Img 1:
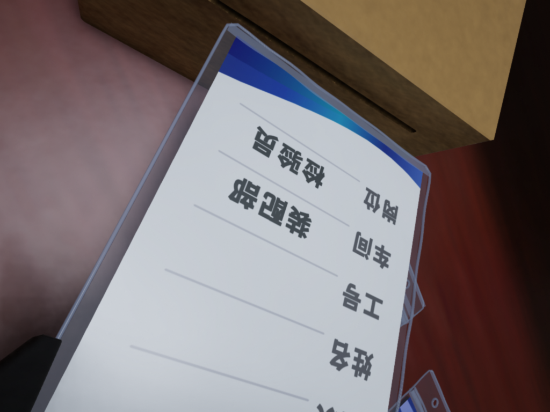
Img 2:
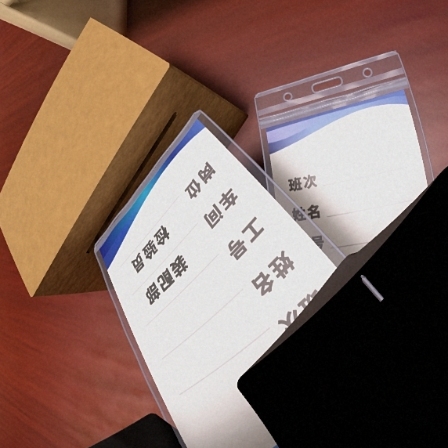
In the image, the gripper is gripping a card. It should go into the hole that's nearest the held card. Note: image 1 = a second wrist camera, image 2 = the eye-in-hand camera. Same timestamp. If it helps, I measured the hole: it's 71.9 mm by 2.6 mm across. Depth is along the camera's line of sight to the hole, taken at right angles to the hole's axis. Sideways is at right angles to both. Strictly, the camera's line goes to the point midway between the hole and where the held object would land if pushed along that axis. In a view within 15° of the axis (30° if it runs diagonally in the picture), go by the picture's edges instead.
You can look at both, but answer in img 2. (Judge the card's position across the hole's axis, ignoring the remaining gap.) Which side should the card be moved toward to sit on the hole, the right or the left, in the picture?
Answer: left
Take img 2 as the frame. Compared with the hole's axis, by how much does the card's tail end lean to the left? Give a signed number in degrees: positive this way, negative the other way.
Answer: 9
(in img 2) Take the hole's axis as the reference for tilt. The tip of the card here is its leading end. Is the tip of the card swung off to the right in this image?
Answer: Yes.
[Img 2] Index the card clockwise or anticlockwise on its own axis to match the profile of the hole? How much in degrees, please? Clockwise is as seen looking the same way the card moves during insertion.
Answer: anticlockwise, 1°
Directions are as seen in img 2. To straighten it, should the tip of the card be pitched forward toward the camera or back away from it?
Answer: The tip should be pitched forward toward the camera.
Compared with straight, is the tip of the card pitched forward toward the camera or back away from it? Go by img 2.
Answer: The tip is pitched back away from the camera.
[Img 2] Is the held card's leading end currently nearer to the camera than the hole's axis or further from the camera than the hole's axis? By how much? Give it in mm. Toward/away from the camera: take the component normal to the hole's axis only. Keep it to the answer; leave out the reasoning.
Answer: nearer, 6.9 mm
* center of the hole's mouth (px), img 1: [322, 71]
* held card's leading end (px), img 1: [344, 104]
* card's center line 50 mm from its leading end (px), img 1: [293, 285]
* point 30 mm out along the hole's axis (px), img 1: [287, 171]
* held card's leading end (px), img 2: [140, 184]
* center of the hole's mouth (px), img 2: [127, 189]
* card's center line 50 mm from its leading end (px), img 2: [205, 294]
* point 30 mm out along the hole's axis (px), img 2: [172, 241]
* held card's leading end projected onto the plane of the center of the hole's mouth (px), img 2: [130, 172]
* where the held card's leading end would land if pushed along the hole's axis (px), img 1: [352, 80]
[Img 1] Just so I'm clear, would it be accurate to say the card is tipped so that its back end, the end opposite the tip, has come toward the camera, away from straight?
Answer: Yes
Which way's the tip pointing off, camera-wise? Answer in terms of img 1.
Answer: Away from the camera.
